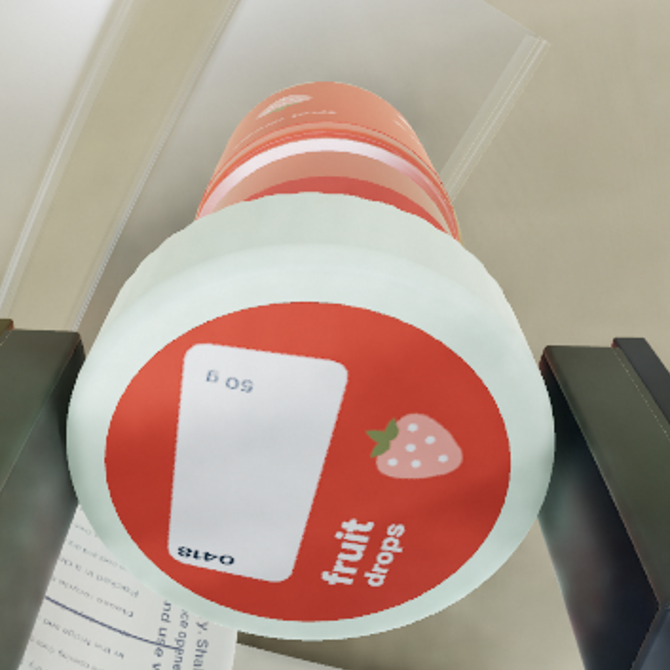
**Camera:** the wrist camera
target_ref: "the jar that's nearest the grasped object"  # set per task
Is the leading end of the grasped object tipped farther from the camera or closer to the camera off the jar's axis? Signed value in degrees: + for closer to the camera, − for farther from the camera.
0

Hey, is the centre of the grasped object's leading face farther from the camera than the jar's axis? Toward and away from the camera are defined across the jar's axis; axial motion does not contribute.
no

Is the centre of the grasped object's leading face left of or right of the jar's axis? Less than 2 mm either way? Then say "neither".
left

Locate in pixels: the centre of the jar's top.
(327, 318)

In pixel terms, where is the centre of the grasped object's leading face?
(311, 399)

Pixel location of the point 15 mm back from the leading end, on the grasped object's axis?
(309, 472)

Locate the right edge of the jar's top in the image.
(474, 314)

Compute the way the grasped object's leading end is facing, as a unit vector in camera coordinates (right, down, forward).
[0.02, -0.42, 0.91]

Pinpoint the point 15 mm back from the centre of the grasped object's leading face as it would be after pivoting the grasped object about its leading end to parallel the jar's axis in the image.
(311, 471)

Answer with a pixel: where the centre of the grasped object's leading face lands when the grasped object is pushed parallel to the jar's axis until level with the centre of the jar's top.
(310, 303)

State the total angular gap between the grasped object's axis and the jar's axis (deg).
1°
